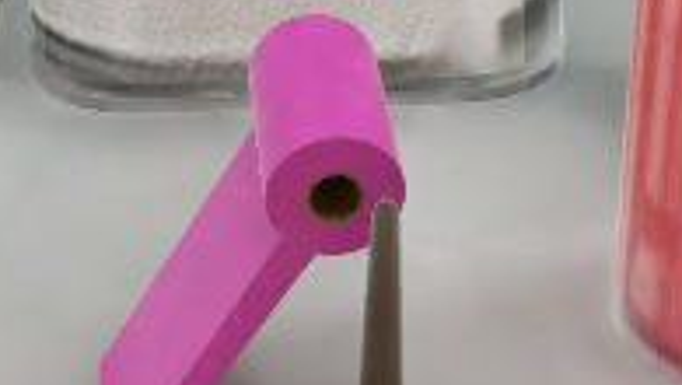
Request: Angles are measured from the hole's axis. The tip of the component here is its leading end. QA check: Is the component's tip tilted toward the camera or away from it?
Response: The tip is tilted 11° away from the camera.
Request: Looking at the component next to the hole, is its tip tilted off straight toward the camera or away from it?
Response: Its tip is tilted off away from the camera.
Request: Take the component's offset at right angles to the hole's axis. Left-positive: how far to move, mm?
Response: 7 mm
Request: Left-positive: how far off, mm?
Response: -7 mm
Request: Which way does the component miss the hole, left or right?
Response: right
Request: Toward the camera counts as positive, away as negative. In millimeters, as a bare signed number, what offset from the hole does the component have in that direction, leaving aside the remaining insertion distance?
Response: 3
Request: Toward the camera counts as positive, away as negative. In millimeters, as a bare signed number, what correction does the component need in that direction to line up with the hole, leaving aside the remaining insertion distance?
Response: -3
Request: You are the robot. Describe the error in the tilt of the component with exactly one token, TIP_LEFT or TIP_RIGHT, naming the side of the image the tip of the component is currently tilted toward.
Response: TIP_RIGHT
